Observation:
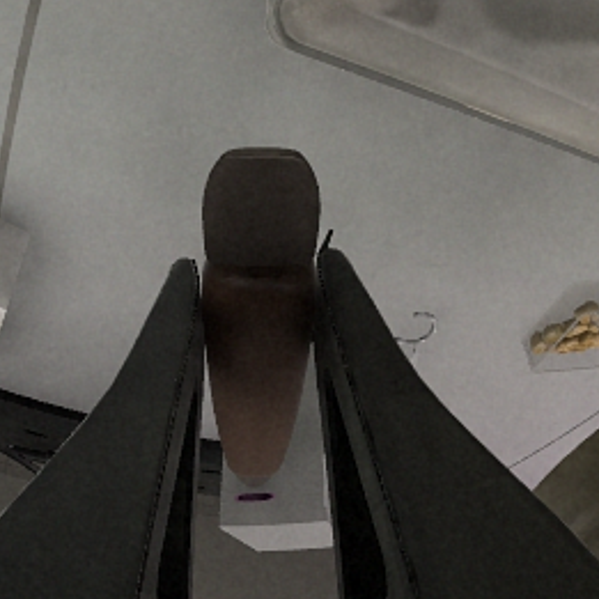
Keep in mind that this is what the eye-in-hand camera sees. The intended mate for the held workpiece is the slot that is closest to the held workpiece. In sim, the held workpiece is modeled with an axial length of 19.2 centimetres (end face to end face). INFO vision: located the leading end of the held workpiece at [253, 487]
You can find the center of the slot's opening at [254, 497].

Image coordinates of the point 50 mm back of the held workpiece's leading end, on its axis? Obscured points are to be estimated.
[254, 458]
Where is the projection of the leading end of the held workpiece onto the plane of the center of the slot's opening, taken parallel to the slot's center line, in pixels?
[257, 490]
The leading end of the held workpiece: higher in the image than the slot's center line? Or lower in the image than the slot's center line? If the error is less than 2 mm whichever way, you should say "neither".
higher
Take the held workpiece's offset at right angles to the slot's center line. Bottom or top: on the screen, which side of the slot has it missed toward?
top
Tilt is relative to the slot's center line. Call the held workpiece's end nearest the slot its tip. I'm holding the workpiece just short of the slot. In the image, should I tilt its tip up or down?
Down
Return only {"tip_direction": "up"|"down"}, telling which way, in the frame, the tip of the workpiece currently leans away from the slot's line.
{"tip_direction": "up"}
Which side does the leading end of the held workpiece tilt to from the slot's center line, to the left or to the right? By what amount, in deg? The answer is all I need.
left, 17°
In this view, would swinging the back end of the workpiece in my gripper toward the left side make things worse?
No
